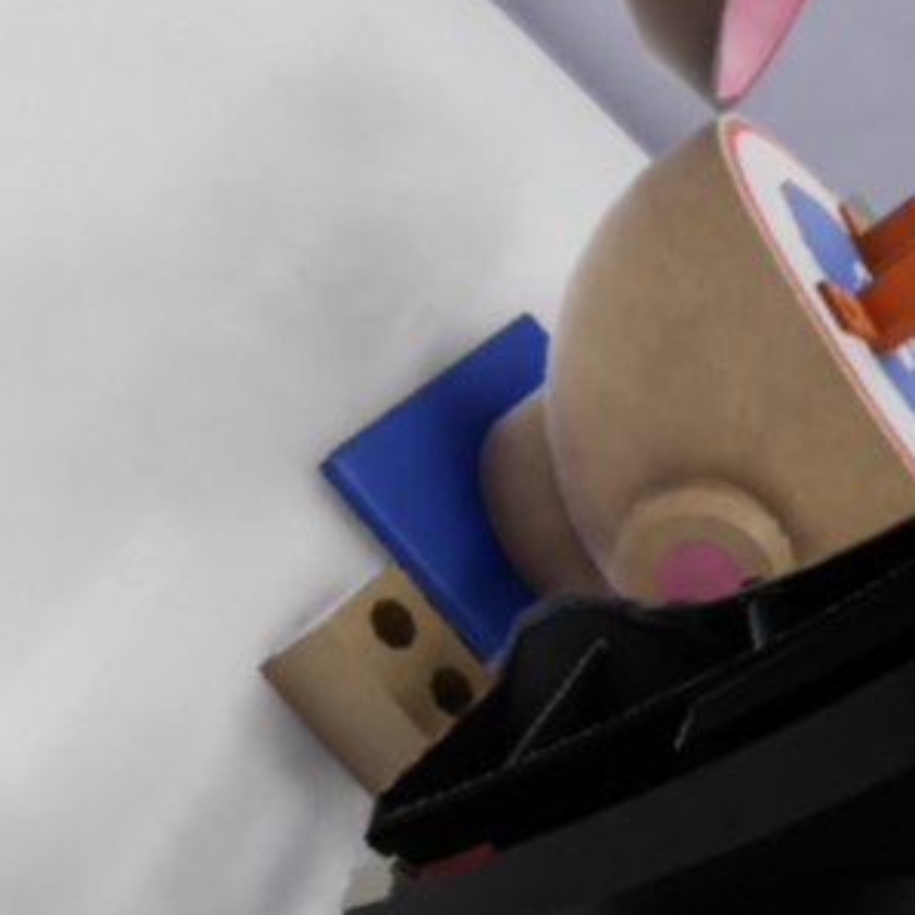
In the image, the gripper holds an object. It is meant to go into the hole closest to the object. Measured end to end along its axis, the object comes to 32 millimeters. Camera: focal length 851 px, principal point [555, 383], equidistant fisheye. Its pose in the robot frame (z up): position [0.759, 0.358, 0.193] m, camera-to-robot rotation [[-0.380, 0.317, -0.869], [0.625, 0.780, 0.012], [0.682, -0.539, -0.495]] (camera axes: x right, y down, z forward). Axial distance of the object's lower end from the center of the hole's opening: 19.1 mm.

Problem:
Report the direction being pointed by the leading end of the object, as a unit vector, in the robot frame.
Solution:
[0.03, -0.11, -0.99]

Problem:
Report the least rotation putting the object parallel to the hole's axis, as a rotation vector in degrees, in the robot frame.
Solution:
[7, 2, 0]

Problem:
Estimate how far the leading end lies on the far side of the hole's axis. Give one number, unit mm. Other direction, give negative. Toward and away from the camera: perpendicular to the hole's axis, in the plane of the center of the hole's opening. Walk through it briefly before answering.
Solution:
Leading end at [491, 669], hole at [452, 692]
Gap along the axis ≈ 19.1 mm
Pushed straight in, it lands at [441, 694]
Its miss has a component of 10.7 px nearer to the camera
Scale that way ≈ 2.95 px/mm
Offset = 10.7 / 2.95 = 3.6 mm
Final answer: -3.6

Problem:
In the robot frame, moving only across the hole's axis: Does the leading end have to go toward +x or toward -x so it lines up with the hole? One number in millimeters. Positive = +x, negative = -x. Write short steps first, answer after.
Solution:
Move toward the bottom of the picture ≈ 0.5 mm, along [0.31, 0.95, 0.00]
Move further from the camera ≈ 3.6 mm, along [-0.95, 0.31, 0.00]
x: 0.5 × 0.31 + 3.6 × -0.95 = -3.3 mm
Final answer: -3.3

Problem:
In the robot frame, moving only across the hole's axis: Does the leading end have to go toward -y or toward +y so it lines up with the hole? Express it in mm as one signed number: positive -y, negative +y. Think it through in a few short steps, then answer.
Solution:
Move toward the bottom of the picture ≈ 0.5 mm, along [0.31, 0.95, 0.00]
Move further from the camera ≈ 3.6 mm, along [-0.95, 0.31, 0.00]
y: 0.5 × 0.95 + 3.6 × 0.31 = 1.6 mm
Final answer: -1.6

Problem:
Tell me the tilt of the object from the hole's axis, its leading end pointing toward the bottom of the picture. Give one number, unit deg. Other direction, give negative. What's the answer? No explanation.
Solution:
-6

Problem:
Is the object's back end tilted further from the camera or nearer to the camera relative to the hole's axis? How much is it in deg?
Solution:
Further, 4°

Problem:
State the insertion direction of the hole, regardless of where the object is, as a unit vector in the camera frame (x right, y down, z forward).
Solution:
[-0.68, 0.54, 0.49]

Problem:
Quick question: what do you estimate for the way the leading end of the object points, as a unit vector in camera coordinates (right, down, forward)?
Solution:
[-0.76, 0.46, 0.46]

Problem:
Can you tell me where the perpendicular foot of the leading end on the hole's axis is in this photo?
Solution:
[502, 666]

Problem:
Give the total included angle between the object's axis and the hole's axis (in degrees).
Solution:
7°
